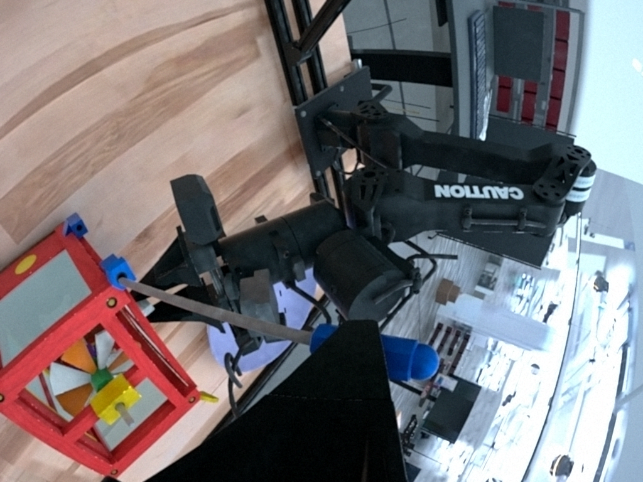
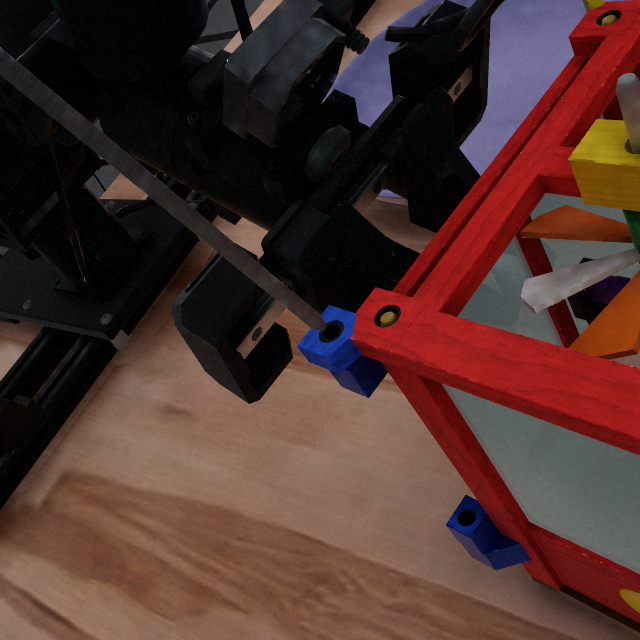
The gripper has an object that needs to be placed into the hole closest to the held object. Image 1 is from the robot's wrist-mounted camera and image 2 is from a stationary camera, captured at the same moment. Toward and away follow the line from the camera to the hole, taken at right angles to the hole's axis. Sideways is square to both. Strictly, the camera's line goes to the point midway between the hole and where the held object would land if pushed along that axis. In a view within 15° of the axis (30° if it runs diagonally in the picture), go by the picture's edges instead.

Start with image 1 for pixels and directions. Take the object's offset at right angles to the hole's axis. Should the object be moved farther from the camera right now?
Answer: Yes

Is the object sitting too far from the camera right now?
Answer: No
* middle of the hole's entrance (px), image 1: (121, 277)
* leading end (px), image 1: (120, 280)
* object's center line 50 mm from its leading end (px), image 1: (166, 297)
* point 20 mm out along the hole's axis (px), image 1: (134, 291)
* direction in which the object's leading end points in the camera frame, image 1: [-0.88, -0.07, 0.47]
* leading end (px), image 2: (324, 328)
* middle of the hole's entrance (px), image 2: (331, 331)
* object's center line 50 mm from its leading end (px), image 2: (188, 216)
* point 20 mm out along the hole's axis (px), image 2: (297, 285)
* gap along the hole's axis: 4.8 mm
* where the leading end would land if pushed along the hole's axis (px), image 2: (332, 339)
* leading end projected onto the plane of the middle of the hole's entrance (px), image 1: (117, 277)

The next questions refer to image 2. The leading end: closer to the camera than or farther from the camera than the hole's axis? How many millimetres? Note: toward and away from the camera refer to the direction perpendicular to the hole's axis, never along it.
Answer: closer, 2.9 mm

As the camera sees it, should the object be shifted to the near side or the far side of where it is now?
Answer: the far side
